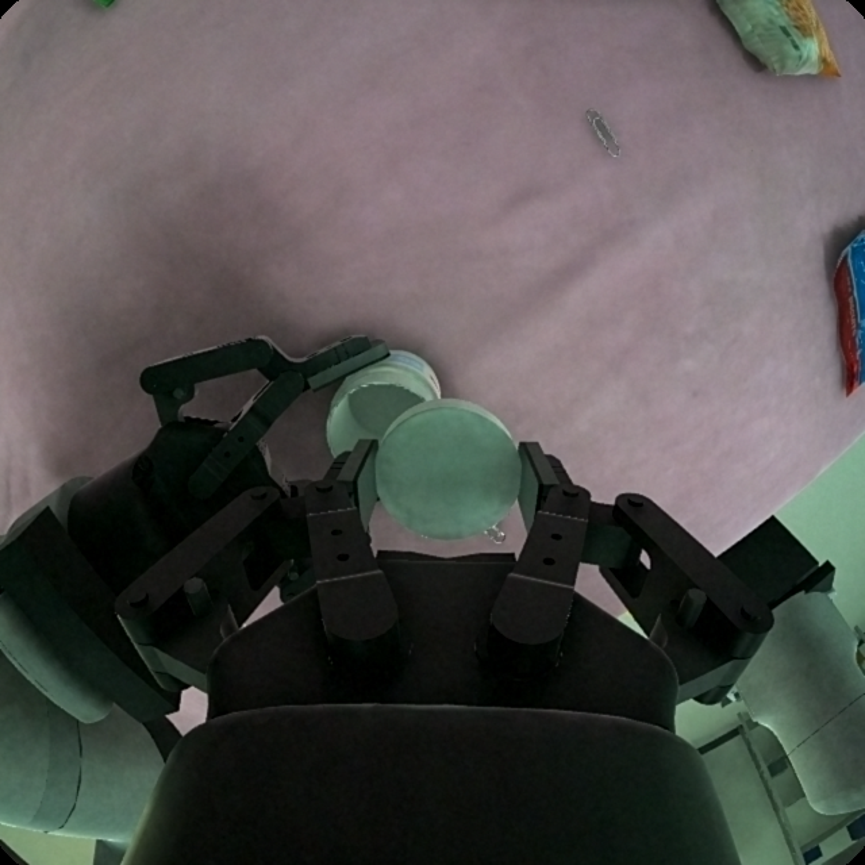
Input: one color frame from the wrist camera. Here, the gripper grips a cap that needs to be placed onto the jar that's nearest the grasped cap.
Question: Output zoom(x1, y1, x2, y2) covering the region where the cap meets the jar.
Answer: zoom(270, 310, 660, 700)
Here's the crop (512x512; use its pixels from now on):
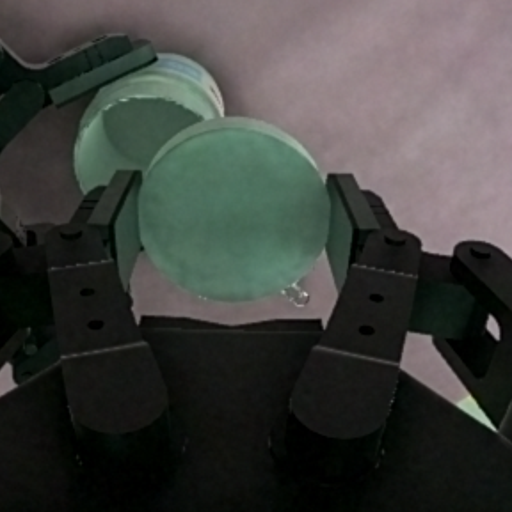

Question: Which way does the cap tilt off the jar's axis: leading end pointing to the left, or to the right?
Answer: Right

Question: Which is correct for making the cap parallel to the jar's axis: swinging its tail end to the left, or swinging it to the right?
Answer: Right

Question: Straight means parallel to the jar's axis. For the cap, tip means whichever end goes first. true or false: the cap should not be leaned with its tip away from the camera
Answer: true

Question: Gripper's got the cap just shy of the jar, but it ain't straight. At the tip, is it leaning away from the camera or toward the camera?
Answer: Away
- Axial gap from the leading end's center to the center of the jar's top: 0.76 cm
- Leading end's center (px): (232, 203)
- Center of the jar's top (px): (145, 164)

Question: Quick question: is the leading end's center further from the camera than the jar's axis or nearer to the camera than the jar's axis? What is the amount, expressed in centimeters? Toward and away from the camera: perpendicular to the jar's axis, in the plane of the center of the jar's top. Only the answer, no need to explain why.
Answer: Further, 0.75 cm

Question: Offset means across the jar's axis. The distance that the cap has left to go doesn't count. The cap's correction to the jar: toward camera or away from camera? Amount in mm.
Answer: Toward camera, 7.5 mm.
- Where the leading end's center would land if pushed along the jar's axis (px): (231, 191)

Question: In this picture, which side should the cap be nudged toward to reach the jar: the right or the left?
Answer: It should be nudged toward the left.
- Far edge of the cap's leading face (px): (225, 279)
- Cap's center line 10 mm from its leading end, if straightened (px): (234, 220)
